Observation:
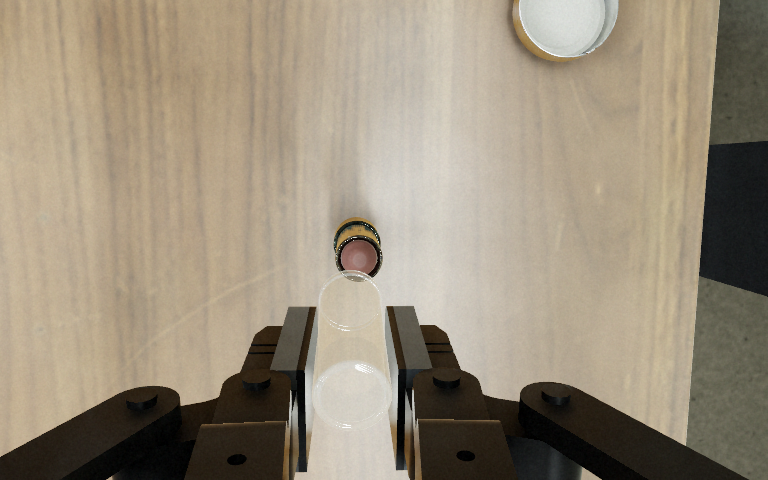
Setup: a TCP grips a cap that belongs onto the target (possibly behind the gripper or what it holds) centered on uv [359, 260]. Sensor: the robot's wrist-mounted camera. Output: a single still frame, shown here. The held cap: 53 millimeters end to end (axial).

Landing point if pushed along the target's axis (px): x=350, y=289
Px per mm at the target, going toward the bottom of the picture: 3.2
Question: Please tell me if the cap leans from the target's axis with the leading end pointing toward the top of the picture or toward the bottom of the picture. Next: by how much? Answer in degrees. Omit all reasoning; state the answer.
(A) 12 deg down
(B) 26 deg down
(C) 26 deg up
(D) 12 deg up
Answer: D
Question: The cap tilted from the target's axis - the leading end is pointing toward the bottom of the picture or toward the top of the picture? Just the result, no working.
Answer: Up
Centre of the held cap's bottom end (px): x=350, y=298
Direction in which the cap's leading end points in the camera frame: [-0.06, -0.31, 0.95]
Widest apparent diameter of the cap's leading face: 62 px
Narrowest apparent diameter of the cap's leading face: 57 px
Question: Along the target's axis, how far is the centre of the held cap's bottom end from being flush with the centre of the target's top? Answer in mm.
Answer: Unclear when looking along the axis: probably 0 to 20 mm. A side view would settle it.
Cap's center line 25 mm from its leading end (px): x=351, y=338
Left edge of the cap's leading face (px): x=319, y=299
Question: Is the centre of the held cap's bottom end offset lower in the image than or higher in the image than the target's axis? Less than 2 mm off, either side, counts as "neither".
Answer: Lower
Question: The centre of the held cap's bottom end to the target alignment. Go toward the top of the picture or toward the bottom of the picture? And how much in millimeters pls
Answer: 9.3 mm up
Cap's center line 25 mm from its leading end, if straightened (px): x=350, y=318
